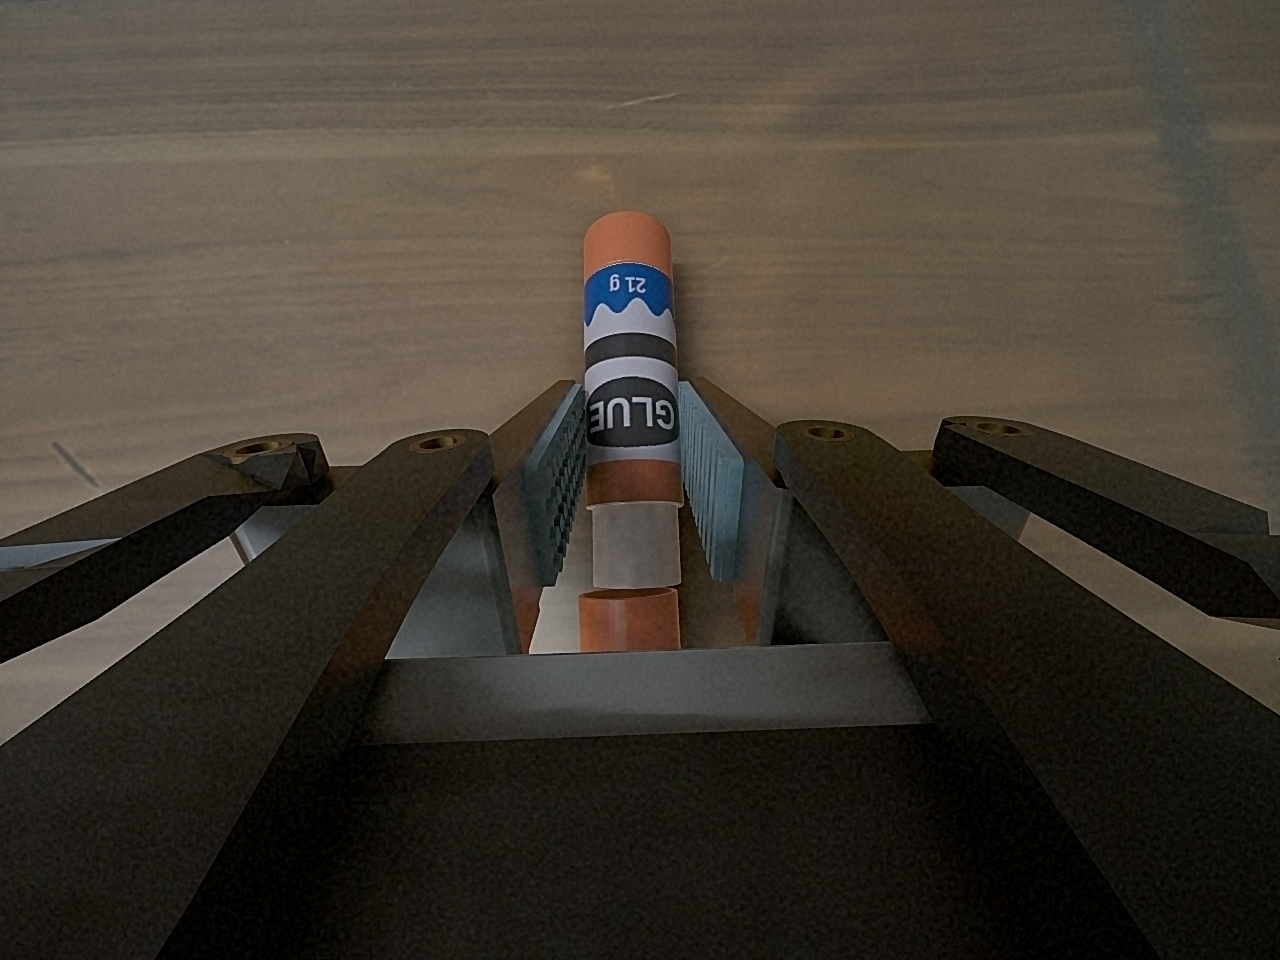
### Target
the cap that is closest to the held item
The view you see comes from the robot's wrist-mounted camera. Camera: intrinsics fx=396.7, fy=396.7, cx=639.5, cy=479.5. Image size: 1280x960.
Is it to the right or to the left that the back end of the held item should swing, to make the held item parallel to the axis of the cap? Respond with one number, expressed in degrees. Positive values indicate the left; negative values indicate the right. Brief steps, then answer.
Leading end at [637, 583]
50 mm back along its center line: [631, 400]
If it were straight, that would be at [627, 401]
The difference has a component of 4.1 px to the right
At about 3.55 px/mm, that's 4.1 / 3.55 = 1.2 mm
Its back end leans asin(1.2 / 50) = 1° that way, so its leading end points to the left
=> 1
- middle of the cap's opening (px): [627, 592]
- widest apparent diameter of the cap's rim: 88 px
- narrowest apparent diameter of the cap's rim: 10 px
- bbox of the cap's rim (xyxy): [583, 587, 671, 598]
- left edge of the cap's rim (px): [583, 595]
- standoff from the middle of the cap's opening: 2.3 mm
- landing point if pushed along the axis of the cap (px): [637, 592]
